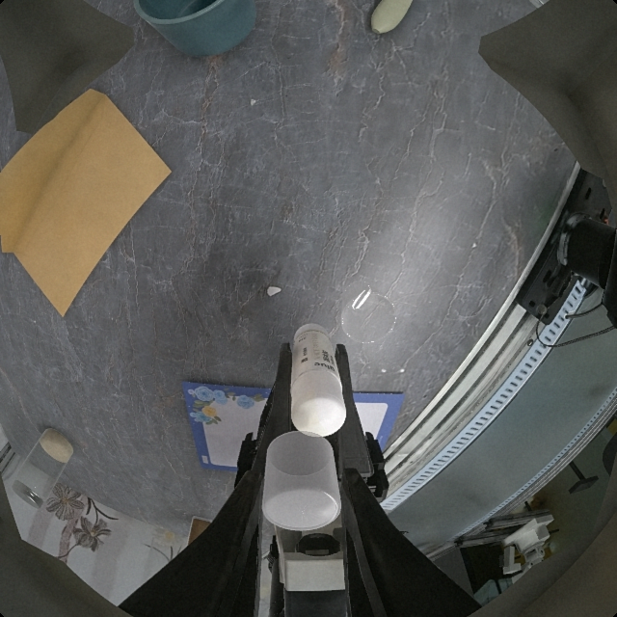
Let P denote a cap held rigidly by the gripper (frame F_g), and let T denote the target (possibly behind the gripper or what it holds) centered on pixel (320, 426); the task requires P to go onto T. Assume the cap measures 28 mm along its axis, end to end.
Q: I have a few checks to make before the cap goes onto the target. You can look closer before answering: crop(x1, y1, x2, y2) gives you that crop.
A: crop(230, 390, 390, 550)
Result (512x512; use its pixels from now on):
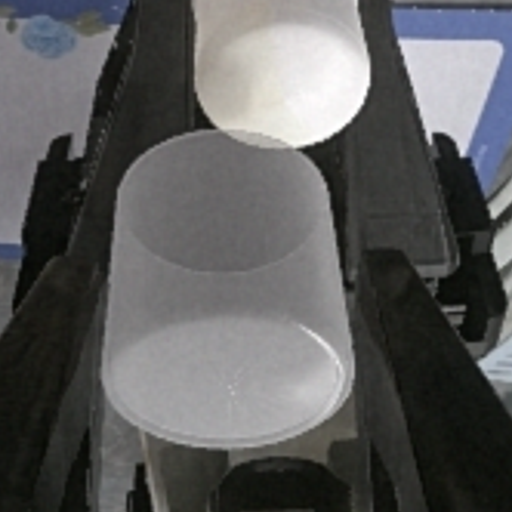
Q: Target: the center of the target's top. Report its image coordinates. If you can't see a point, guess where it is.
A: (288, 115)
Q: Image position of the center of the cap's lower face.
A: (222, 207)
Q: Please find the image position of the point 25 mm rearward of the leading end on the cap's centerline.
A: (227, 368)
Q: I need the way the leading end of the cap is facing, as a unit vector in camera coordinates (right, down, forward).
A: [-0.04, -0.27, 0.96]
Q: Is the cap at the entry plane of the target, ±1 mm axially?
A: No
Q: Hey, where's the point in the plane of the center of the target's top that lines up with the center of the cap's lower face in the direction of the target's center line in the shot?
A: (222, 124)
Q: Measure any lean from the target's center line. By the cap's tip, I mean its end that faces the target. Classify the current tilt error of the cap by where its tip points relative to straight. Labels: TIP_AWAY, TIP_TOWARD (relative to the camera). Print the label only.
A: TIP_AWAY
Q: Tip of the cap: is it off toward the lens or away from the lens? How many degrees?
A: Away from the lens, 10°
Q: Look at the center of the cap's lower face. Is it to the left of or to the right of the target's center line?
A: Left
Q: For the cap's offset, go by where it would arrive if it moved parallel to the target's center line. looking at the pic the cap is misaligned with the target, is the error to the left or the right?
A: to the left
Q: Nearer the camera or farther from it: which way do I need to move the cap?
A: Nearer the camera.
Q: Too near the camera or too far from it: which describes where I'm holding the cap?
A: Too far from it.
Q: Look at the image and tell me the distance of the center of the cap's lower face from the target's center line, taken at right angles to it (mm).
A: 8.7 mm
